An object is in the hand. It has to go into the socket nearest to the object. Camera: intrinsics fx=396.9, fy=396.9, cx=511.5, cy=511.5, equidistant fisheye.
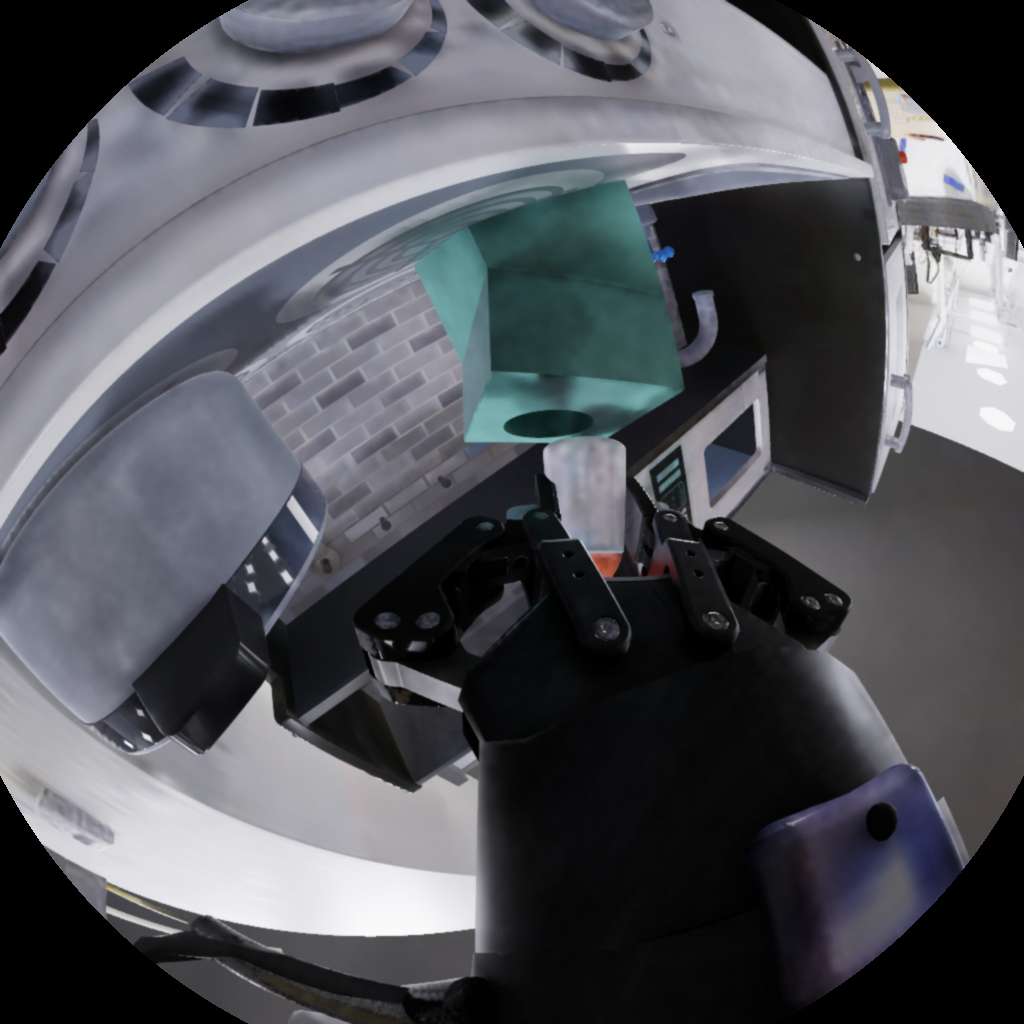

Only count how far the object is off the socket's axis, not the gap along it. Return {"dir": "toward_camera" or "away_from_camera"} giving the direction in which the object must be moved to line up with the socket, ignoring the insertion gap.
{"dir": "toward_camera"}
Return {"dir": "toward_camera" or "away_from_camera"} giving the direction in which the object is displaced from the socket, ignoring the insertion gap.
{"dir": "away_from_camera"}
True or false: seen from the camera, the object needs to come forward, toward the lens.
True
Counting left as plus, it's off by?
-14.4 mm
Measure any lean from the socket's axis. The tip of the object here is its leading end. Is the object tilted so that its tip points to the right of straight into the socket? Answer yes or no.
yes
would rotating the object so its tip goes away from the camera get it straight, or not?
no
